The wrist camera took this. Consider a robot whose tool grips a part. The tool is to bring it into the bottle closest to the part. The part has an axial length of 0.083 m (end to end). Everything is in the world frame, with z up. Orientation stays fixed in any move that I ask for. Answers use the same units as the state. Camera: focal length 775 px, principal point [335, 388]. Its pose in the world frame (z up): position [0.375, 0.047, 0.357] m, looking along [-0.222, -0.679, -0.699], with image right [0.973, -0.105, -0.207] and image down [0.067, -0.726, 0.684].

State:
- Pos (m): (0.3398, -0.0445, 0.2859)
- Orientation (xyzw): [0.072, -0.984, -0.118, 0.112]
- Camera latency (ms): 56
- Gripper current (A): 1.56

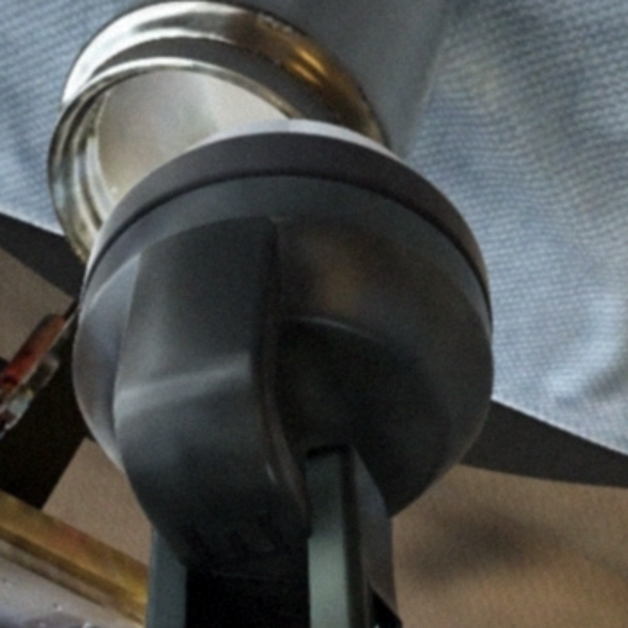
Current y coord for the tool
-0.0445 m
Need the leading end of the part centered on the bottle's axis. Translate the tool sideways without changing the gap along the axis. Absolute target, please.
(0.3159, -0.0397, 0.2859)
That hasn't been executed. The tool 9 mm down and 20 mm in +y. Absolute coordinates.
(0.3398, -0.0245, 0.2769)
